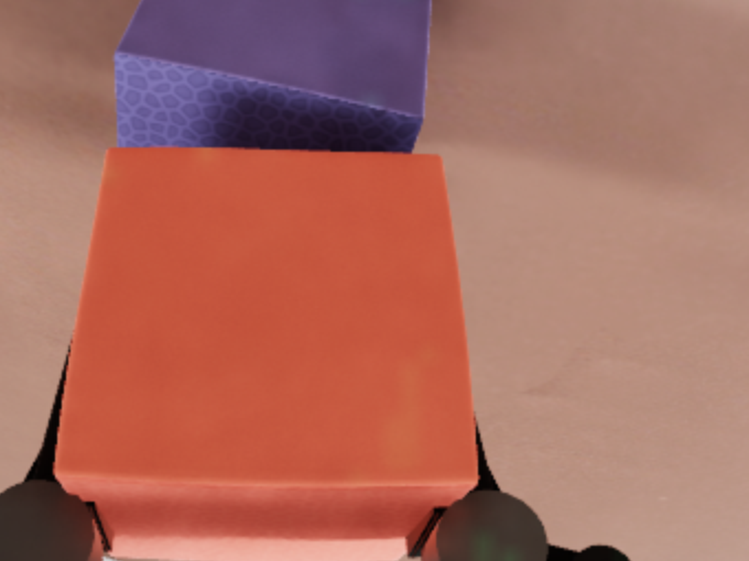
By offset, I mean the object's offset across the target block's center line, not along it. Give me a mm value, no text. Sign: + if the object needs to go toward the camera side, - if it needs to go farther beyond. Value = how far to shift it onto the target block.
2
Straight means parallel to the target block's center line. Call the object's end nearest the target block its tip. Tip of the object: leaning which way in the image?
Left
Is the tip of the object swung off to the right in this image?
No.
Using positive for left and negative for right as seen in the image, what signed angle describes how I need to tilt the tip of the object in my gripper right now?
-12°
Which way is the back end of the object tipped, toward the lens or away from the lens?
Away from the lens
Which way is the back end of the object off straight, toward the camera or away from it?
Away from the camera, by 5°.
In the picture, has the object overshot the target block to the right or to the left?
It has overshot to the right.
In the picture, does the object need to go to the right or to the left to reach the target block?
It needs to go to the left.
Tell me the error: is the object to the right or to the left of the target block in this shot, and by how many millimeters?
To the right, 6 millimeters
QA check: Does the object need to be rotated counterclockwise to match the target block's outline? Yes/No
No
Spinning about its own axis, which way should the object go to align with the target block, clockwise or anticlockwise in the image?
It should go clockwise.
